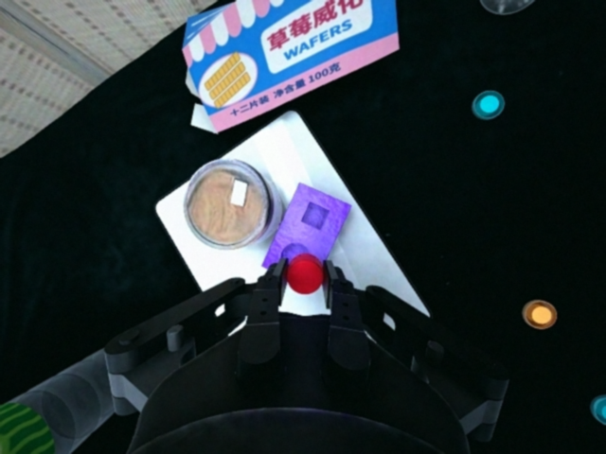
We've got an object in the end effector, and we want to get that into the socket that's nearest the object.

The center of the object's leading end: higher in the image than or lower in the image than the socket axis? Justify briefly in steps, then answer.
Leading end at [305, 270], socket at [295, 258]
Gap along the axis ≈ 37.1 mm
Pushed straight in, it lands at [308, 261]
Its miss has a component of 3.2 px toward the bottom of the picture
Scale that way ≈ 0.93 px/mm
Offset = 3.2 / 0.93 = 3.4 mm
=> Lower

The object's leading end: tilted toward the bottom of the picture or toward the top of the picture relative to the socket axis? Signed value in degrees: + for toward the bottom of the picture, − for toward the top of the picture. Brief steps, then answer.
Leading end at [305, 270]
10 mm back along its center line: [305, 275]
If it were straight, that would be at [304, 273]
The difference has a component of 2.1 px toward the bottom of the picture
At about 1.23 px/mm, that's 2.1 / 1.23 = 1.7 mm
Its back end leans asin(1.7 / 10) = 10° that way, so its leading end points toward the top of the picture
=> -10

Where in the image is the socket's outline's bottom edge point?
[295, 273]

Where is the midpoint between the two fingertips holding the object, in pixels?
[305, 272]

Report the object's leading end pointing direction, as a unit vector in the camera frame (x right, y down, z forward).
[0.03, -0.18, 0.98]

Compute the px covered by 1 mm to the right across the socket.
0.9

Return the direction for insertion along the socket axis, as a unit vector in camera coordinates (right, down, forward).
[0.11, -0.01, 0.99]

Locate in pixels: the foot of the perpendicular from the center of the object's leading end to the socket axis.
[289, 265]
